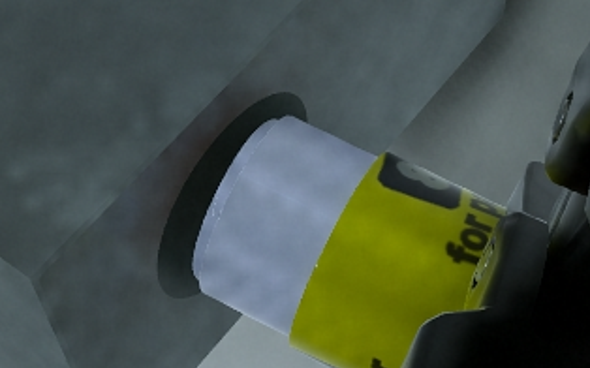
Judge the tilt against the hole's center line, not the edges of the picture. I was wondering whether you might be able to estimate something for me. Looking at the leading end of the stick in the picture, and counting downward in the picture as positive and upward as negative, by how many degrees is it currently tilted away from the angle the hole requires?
+6.0°

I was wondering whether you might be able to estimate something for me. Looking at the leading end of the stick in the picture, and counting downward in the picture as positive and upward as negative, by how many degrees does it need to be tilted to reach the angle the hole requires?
-6.0°

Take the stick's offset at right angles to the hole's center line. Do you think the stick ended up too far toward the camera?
Yes

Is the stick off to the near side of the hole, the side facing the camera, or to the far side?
near

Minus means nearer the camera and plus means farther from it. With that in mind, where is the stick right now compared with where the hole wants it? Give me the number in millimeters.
-9.7 mm

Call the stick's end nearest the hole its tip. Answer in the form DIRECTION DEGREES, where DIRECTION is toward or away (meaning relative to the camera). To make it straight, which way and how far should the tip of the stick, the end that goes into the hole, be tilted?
away 10.4

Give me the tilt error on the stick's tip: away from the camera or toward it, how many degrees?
Toward the camera, 10.4°
